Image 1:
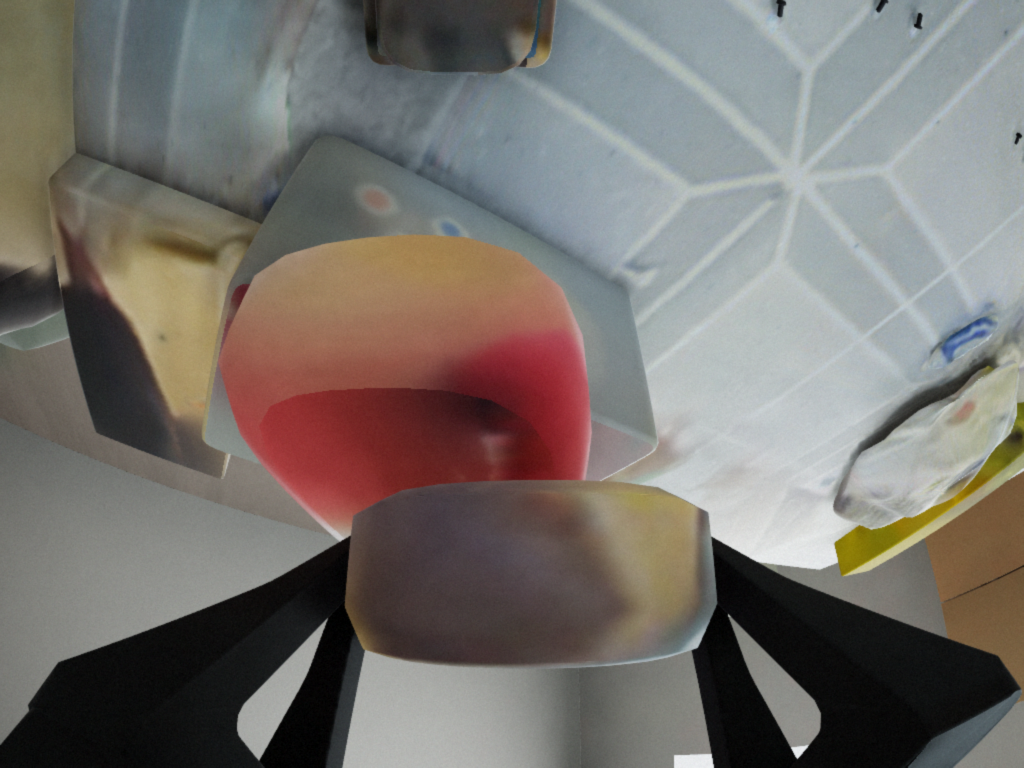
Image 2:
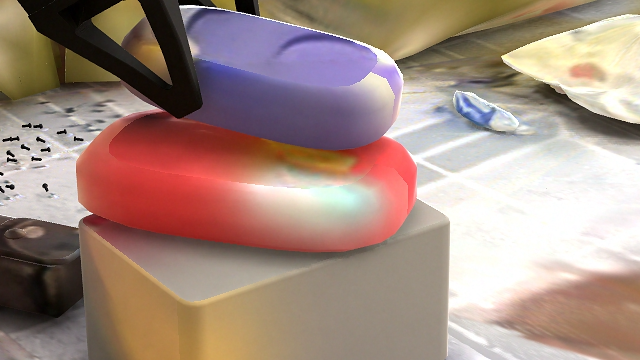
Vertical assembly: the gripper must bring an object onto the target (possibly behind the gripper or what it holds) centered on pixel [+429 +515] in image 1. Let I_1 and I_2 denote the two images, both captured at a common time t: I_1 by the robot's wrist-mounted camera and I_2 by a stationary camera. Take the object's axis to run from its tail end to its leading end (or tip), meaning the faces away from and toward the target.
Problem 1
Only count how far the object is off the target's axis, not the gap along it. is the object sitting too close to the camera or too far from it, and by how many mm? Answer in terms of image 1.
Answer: too close to the camera, 7.0 mm
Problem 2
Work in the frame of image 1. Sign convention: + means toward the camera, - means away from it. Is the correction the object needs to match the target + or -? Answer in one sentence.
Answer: The correction is -.
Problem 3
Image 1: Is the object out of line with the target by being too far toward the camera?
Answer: Yes
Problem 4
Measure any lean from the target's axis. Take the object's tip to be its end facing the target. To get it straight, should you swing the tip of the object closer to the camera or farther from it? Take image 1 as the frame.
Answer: farther
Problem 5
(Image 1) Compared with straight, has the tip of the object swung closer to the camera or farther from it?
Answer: closer
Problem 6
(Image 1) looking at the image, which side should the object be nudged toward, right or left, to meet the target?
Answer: left
